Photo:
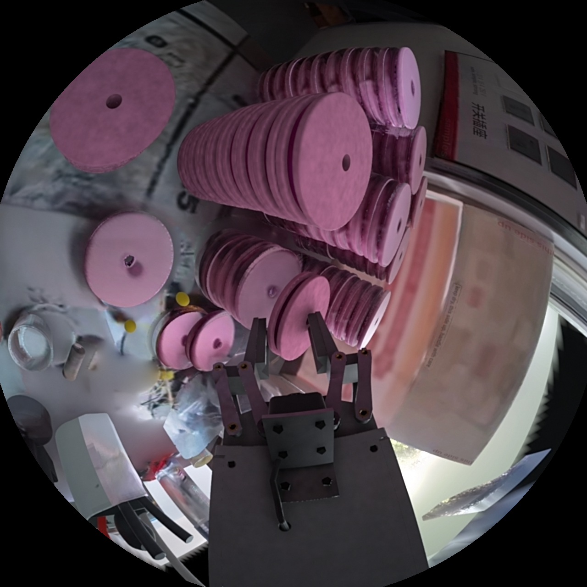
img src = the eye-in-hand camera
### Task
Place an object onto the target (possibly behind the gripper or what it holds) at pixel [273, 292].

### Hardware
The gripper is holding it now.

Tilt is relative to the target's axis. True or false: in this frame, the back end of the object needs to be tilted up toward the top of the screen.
False

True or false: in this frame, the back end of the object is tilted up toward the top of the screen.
True

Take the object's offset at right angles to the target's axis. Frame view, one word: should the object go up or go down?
up

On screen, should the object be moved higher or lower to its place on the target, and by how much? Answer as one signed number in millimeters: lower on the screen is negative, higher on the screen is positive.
+7.5 mm

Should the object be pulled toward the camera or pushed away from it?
pulled

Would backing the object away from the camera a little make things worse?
Yes
